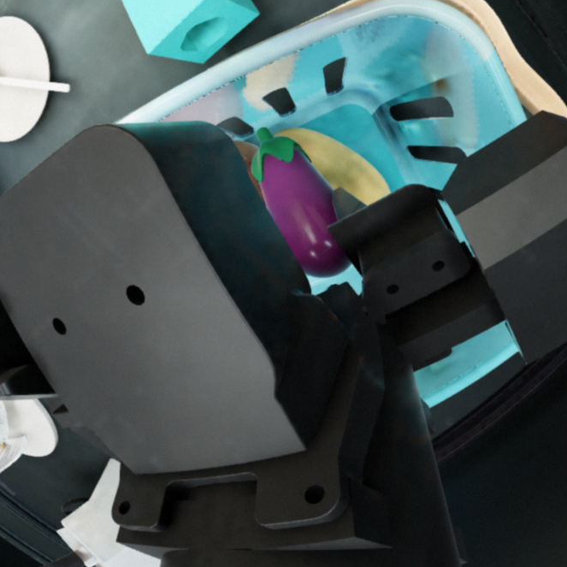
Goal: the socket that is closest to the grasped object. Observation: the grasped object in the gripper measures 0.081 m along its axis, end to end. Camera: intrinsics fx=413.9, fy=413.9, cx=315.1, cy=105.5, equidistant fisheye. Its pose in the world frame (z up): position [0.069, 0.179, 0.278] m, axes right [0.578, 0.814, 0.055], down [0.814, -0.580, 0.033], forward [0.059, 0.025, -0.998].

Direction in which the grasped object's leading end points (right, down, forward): [-0.47, -0.74, 0.48]
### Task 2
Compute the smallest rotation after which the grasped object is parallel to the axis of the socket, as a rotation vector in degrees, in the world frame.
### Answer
[0, 17, 1]
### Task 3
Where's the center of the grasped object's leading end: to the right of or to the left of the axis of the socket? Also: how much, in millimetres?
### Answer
Left, 0.2 mm
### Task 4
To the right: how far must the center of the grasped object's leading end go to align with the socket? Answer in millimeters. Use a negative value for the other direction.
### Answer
+0.2
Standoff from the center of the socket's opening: 62.3 mm
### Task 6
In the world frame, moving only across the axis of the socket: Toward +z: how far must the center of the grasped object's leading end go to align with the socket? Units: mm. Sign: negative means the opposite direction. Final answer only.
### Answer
-0.4
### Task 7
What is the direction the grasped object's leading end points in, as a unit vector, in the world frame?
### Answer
[-0.85, 0.06, -0.53]
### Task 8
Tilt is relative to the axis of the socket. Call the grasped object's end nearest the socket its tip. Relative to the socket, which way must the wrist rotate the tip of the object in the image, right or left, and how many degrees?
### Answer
Left, 3.4 degrees
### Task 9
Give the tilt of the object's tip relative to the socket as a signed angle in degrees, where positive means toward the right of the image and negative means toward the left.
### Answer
+3.4°
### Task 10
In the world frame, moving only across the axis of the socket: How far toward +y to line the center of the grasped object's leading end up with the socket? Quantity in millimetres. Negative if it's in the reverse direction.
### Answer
+0.2
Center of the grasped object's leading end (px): (261, 129)
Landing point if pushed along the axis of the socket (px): (204, 35)
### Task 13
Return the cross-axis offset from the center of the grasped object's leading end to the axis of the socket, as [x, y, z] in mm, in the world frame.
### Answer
[0.1, 0.2, -0.4]
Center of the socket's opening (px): (205, 35)
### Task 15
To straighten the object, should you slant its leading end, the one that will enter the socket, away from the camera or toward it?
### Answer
toward
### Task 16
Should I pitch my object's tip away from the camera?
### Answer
No.
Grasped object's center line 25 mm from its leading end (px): (282, 170)
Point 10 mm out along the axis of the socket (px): (213, 49)
